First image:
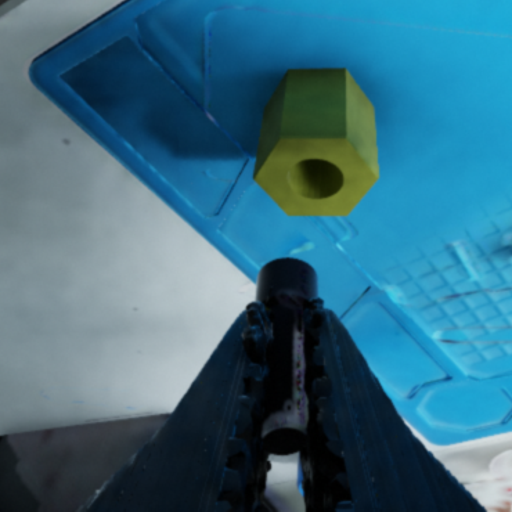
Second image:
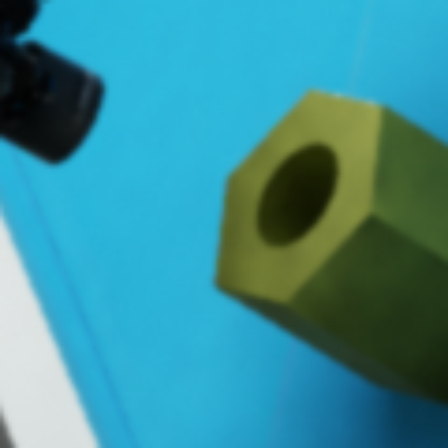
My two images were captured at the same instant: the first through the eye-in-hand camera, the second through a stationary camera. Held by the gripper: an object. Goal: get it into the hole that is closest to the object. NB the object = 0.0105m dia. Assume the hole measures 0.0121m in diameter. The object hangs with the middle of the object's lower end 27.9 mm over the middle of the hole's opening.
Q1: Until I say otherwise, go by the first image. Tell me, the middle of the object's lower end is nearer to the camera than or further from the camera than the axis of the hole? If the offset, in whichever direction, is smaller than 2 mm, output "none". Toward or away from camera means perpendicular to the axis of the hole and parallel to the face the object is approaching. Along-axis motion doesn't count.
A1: nearer
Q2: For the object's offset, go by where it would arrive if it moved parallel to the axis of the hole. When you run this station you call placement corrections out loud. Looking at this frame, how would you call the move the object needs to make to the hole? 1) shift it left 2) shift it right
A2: 2
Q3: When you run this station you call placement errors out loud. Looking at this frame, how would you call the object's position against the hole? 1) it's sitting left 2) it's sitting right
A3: 1
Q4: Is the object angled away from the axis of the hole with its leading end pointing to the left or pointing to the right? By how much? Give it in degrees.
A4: 3.2 degrees left
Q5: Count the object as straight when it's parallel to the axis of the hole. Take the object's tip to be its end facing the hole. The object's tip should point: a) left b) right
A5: b
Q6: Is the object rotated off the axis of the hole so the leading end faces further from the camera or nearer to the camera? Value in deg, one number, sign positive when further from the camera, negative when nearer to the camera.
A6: +10.1
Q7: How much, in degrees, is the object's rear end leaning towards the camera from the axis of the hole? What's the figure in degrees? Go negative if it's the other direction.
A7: +10.1
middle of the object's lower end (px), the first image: (287, 280)
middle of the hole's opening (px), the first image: (315, 179)
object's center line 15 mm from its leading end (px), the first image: (286, 355)
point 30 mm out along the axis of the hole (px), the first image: (309, 305)
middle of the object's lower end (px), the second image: (74, 119)
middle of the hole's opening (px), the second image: (297, 195)
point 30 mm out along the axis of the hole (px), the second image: (91, 67)
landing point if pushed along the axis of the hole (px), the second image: (266, 237)
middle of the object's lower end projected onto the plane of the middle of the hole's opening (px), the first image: (297, 165)
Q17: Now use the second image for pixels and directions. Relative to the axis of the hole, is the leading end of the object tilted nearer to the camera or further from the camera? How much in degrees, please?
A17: 10.1 degrees nearer
